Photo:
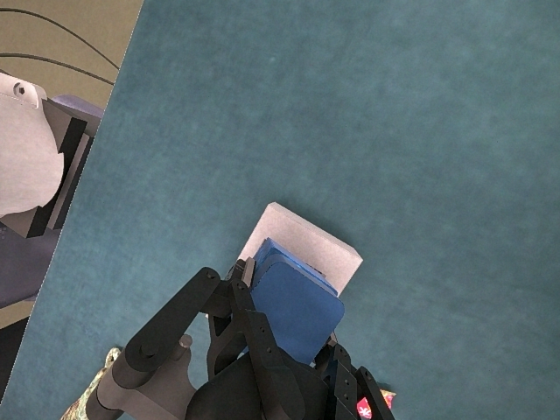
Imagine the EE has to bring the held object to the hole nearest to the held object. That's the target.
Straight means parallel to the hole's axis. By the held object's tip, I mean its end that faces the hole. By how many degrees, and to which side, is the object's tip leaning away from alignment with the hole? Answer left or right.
15 degrees, left
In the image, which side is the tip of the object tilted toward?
Left
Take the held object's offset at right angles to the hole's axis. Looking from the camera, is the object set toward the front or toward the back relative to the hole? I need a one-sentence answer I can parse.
It is set toward the front.
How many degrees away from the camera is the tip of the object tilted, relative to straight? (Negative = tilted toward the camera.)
7°
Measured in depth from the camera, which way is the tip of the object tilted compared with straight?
Away from the camera
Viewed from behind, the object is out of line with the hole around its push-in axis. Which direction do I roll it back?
Counterclockwise
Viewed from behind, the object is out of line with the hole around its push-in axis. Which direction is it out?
Clockwise
